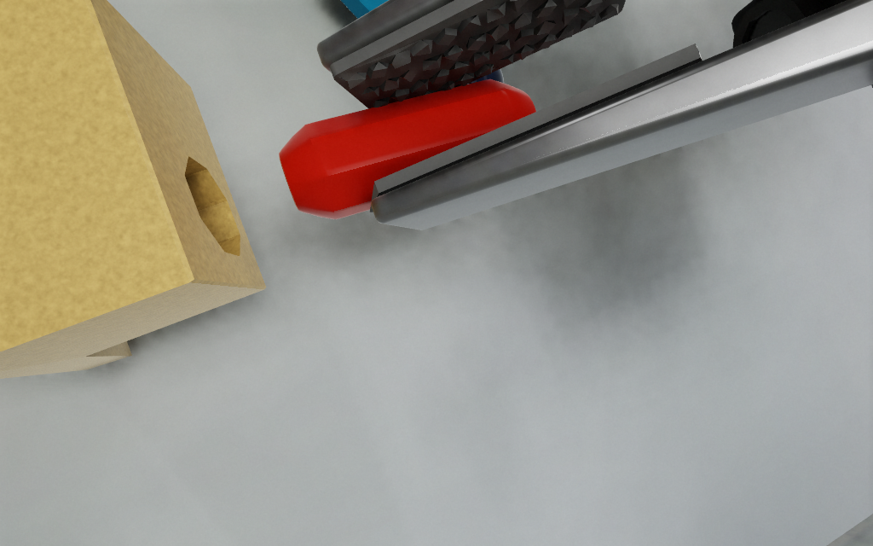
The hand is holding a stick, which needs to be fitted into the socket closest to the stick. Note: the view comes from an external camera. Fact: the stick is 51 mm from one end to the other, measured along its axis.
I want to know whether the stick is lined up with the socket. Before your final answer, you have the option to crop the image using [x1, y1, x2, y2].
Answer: [80, 0, 620, 540]
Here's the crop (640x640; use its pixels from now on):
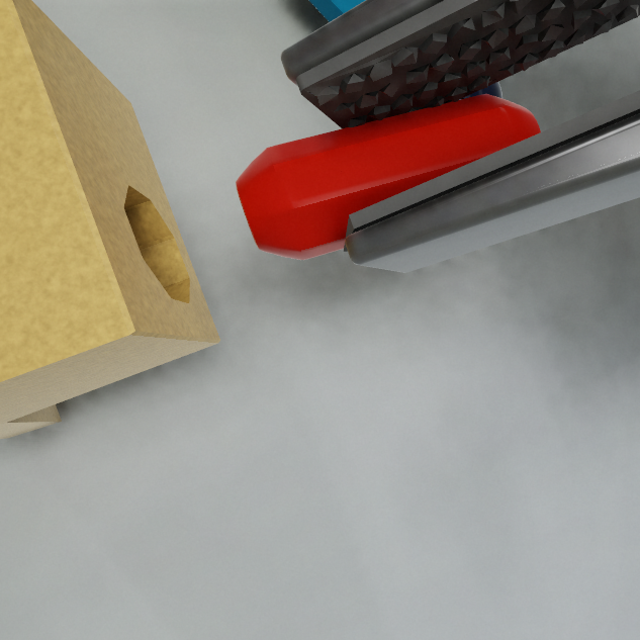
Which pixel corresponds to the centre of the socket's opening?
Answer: (160,246)
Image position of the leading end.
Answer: (246,216)
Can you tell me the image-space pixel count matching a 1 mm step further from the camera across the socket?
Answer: 1.9
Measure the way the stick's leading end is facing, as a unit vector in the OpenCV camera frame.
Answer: [-0.93, 0.31, -0.21]
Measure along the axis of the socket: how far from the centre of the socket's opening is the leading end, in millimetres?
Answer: 14.0 mm
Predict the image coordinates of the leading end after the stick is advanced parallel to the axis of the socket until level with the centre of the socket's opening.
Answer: (160,246)
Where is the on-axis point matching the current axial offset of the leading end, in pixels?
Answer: (246,216)
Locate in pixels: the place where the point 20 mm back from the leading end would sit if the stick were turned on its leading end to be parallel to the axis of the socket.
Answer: (364,175)
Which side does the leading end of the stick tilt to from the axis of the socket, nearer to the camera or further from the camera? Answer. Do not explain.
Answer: nearer
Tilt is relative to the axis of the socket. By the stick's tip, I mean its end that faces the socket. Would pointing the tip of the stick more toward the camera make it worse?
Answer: Yes
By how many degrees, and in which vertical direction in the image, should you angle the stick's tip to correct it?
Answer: 4° down
